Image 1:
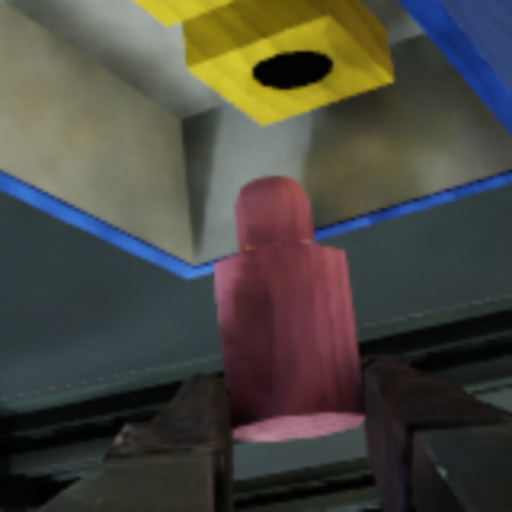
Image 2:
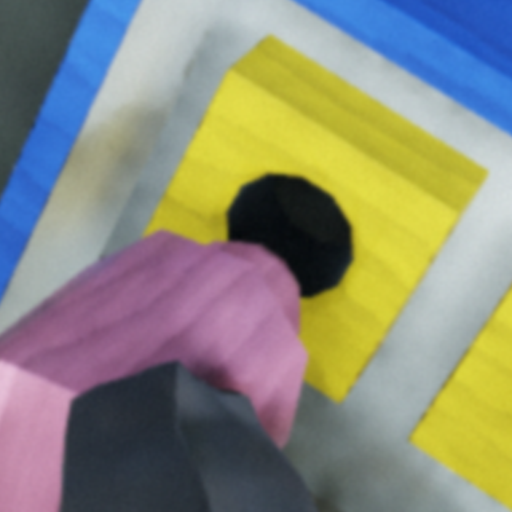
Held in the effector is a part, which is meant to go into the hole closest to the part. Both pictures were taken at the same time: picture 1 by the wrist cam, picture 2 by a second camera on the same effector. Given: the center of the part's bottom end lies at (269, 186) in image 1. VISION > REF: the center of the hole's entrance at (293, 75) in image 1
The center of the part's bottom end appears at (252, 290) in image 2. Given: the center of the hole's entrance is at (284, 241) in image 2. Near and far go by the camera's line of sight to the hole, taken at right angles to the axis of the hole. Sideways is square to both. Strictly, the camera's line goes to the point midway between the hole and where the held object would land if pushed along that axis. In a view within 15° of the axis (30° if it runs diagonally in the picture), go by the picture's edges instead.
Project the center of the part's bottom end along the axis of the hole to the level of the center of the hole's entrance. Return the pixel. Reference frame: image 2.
(326, 206)

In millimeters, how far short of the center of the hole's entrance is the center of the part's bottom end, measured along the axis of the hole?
16.1 mm

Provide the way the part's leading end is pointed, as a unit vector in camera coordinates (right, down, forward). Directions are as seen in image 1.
[-0.11, -0.96, 0.27]

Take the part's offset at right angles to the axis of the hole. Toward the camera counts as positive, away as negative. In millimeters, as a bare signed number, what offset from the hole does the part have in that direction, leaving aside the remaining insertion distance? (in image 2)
5.2

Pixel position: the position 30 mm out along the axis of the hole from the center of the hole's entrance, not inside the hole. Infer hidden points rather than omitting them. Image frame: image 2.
(128, 415)

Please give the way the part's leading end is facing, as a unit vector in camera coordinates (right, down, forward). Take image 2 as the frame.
[0.47, -0.32, 0.82]

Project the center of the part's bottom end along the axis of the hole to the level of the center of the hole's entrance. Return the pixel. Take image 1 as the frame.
(256, 82)

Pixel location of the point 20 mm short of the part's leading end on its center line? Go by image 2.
(129, 406)

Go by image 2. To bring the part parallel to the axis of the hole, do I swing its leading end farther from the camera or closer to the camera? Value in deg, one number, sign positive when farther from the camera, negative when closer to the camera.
-1

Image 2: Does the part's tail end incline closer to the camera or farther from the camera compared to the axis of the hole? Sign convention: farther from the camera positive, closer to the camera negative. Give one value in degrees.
-1

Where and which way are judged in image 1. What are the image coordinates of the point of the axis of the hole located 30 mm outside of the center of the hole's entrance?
(321, 276)

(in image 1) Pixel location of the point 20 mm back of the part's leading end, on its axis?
(286, 329)

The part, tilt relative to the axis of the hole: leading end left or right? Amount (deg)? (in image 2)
3° right

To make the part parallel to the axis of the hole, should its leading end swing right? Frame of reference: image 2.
No

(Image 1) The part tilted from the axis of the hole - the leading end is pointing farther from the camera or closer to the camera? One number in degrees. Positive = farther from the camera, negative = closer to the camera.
-3

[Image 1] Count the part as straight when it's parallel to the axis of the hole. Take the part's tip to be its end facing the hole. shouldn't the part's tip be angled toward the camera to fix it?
no
